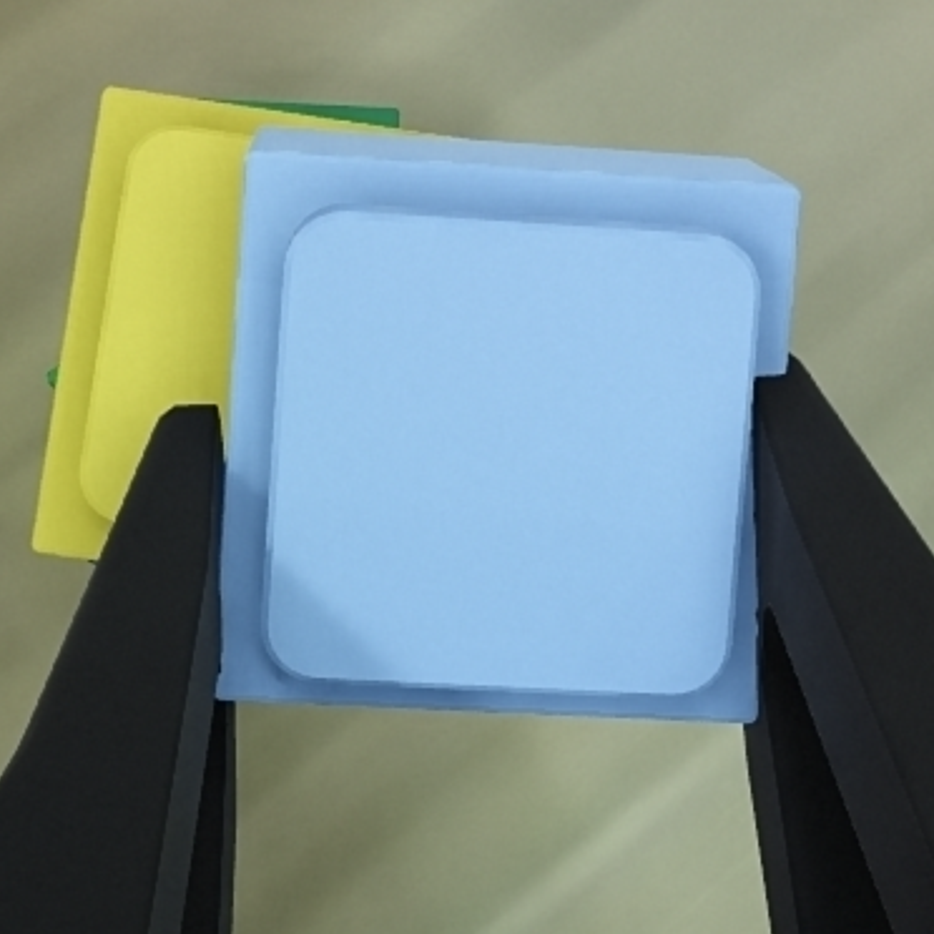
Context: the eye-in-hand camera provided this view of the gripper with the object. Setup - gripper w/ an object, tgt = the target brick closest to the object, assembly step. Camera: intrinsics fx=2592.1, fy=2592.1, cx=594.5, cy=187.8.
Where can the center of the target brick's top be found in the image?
(304, 342)
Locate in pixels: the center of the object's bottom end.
(488, 386)
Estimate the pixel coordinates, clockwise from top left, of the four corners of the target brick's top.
(131, 115), (529, 173), (476, 570), (69, 518)
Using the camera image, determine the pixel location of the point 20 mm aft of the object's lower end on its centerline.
(508, 446)
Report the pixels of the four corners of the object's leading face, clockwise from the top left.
(256, 124), (751, 157), (712, 638), (225, 614)
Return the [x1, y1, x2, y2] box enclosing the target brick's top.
[69, 115, 529, 570]
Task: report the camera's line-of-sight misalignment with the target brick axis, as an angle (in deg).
4°
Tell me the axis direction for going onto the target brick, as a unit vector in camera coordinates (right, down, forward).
[-0.14, 0.12, 0.98]
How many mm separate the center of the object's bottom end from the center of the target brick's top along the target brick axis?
Can't tell exactly when looking along the axis: roughly 0 to 11 mm. A look from the side would settle it.
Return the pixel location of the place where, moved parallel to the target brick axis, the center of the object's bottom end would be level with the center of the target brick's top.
(480, 389)
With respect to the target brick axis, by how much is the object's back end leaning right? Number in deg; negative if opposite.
-2
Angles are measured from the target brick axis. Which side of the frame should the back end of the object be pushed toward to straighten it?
Right
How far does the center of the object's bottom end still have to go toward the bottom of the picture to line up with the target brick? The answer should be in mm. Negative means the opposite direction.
-3.1
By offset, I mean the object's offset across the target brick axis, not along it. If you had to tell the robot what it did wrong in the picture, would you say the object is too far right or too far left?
I'd say it's too far right.
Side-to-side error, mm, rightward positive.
11.7 mm
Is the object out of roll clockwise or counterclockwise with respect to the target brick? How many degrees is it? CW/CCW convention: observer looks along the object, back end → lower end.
Counterclockwise, 4°
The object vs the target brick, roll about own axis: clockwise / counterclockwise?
Counterclockwise
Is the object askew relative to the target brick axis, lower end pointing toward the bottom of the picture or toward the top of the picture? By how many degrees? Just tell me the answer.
Up, 13°
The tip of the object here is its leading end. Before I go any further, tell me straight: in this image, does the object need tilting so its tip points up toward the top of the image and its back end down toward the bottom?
No
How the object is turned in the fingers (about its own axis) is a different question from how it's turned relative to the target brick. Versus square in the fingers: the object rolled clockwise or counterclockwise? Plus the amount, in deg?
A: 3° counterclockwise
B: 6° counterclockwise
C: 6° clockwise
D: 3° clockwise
C
